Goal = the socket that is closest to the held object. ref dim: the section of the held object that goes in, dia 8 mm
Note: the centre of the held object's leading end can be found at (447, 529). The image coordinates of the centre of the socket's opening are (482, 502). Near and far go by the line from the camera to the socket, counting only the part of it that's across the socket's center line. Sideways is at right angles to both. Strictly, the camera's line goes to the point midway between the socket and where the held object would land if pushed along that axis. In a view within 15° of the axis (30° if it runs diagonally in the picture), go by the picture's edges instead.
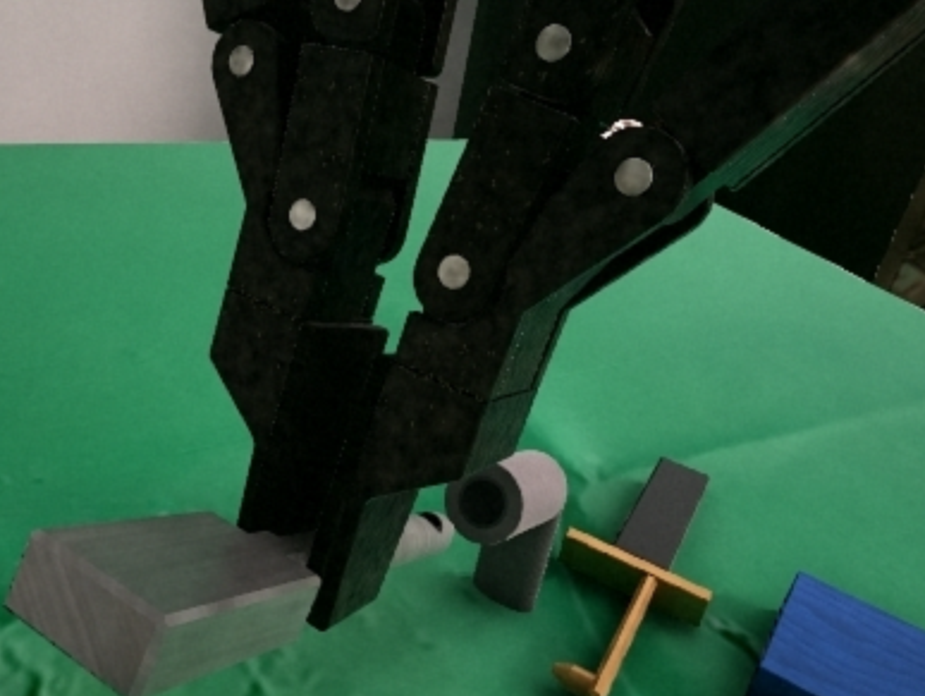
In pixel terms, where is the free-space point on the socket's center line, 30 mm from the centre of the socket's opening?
(425, 520)
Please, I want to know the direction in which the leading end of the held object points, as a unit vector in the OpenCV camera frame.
[0.42, 0.11, 0.90]
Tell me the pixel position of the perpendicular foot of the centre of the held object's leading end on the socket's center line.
(455, 510)
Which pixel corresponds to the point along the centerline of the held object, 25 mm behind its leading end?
(394, 541)
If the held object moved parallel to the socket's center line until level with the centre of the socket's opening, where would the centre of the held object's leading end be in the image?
(474, 519)
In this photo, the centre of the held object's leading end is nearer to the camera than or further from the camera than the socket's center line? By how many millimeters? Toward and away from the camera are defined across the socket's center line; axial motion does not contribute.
3.0 mm further
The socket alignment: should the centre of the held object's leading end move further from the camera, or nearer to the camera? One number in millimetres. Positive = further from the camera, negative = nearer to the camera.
-3.0
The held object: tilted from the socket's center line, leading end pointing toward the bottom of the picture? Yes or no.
yes
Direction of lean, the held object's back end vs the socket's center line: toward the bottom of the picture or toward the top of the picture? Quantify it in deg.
3° up
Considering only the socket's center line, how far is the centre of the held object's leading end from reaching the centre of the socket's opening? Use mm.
15.2 mm
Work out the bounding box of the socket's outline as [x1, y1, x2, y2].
[461, 479, 504, 524]
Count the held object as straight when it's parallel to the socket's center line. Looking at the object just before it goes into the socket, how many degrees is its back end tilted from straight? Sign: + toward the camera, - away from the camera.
+2°
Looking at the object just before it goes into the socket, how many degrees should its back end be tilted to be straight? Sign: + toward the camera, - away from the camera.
-2°
